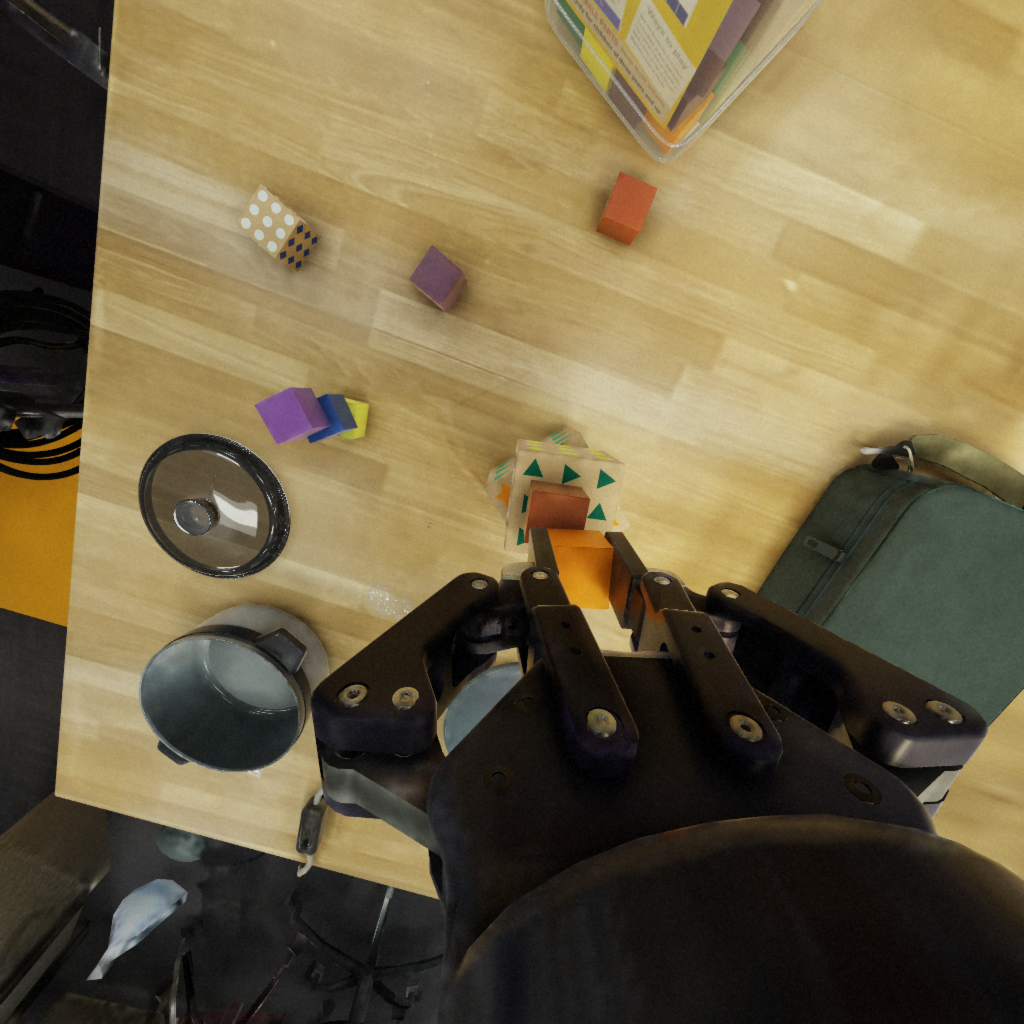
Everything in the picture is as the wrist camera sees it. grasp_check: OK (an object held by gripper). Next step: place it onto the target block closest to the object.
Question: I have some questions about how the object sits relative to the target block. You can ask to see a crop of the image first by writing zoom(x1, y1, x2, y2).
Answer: zoom(460, 440, 660, 640)
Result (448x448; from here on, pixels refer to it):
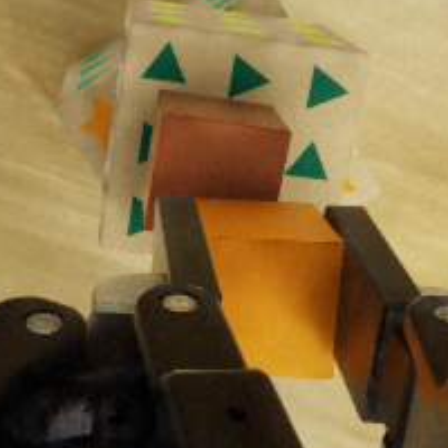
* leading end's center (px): (244, 261)
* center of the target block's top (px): (216, 182)
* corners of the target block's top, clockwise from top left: (162, 112), (293, 131), (269, 250), (142, 231)
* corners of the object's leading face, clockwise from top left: (185, 197), (314, 202), (302, 323), (176, 318)
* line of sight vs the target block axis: 18°
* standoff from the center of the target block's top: 3 mm
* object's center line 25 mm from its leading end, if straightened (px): (262, 314)
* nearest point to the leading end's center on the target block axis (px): (218, 187)
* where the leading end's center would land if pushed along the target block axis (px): (242, 254)
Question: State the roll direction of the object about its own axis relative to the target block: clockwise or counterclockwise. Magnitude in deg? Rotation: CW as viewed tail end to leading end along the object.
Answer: counterclockwise, 6°
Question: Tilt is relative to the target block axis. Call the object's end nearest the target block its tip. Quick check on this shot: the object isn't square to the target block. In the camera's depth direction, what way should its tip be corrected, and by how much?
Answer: Toward the camera, 2°
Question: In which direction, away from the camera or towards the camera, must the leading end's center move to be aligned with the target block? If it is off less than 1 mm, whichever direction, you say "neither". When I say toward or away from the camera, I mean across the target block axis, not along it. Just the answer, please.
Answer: towards
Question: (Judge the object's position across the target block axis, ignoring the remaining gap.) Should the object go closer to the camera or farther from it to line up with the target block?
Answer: Closer
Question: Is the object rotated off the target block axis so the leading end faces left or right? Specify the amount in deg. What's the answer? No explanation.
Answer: left, 3°
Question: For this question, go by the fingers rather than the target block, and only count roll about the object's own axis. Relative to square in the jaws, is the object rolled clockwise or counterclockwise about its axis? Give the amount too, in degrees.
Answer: 0°
